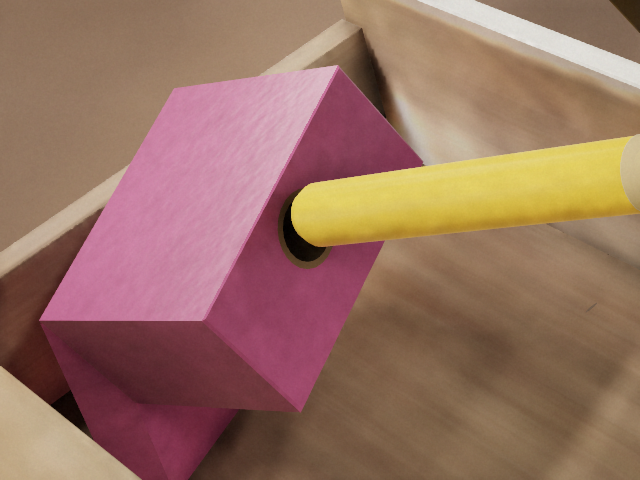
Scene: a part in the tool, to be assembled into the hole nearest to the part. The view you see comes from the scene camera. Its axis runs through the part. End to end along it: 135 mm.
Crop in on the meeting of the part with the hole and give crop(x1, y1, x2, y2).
crop(190, 120, 480, 410)
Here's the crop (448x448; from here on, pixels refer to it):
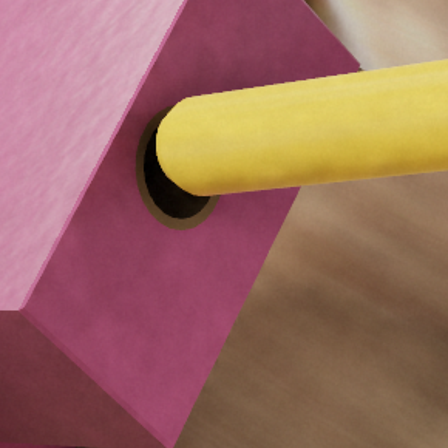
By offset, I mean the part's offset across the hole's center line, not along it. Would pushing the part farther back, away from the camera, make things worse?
No
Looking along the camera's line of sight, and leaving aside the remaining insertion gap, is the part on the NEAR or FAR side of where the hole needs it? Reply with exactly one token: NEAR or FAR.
NEAR
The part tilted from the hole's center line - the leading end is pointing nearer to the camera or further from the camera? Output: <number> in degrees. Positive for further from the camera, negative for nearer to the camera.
2
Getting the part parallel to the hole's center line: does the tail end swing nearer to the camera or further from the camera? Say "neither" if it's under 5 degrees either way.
neither
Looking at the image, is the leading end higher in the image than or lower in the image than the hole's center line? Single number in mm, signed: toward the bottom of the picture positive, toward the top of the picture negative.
-3.0
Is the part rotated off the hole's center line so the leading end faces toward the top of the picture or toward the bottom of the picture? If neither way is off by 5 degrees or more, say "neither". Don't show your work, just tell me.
neither
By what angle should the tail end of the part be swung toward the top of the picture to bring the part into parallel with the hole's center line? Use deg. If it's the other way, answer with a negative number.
-3
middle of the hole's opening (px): (181, 167)
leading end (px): (185, 147)
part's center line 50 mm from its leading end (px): (434, 113)
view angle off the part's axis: 42 degrees
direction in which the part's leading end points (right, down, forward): [-0.67, 0.08, 0.74]
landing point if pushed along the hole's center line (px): (152, 149)
